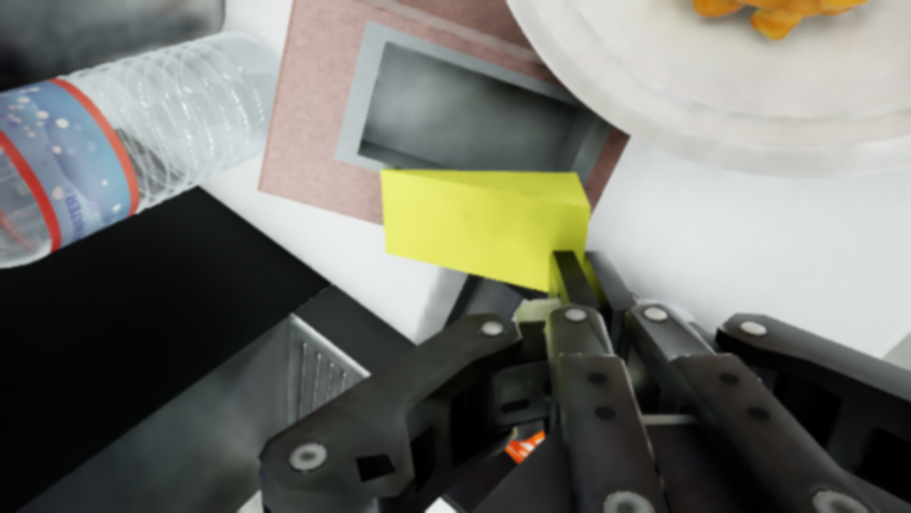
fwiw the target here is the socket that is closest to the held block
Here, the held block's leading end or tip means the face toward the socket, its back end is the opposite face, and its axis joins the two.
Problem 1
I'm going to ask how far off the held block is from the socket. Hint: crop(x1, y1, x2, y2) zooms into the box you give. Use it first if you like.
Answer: crop(210, 0, 650, 440)
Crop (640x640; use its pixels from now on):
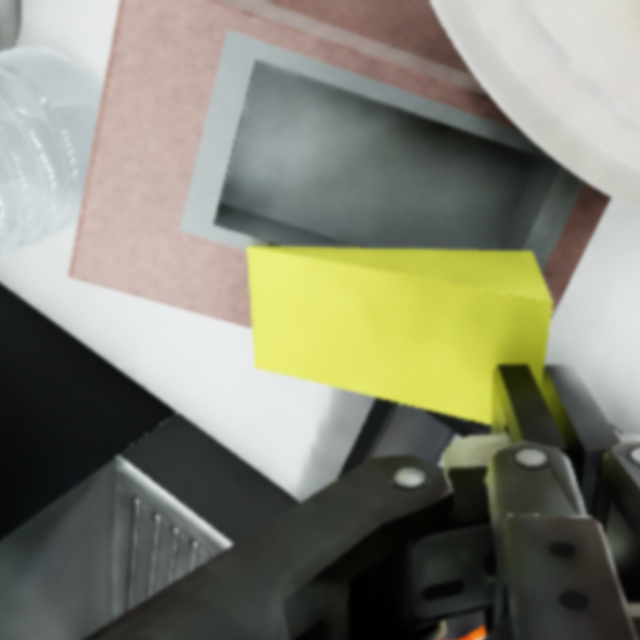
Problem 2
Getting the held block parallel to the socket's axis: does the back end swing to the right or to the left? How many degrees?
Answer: 3.1 degrees right
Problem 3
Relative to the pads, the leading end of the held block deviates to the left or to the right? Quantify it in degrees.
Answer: 0.6 degrees right
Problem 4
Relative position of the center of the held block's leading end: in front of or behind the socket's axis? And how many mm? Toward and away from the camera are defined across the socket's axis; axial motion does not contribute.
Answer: 24 mm behind
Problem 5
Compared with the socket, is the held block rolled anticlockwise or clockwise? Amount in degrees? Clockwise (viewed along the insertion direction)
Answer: 18.0 degrees anticlockwise
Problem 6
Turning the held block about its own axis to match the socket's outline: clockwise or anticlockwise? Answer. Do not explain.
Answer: clockwise
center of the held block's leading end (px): (387, 311)
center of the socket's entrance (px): (384, 195)
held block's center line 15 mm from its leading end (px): (389, 342)
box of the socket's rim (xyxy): [211, 58, 562, 311]
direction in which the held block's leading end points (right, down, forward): [0.02, -0.48, 0.87]
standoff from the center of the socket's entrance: 6 mm
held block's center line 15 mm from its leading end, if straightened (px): (393, 342)
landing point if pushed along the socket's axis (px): (386, 300)
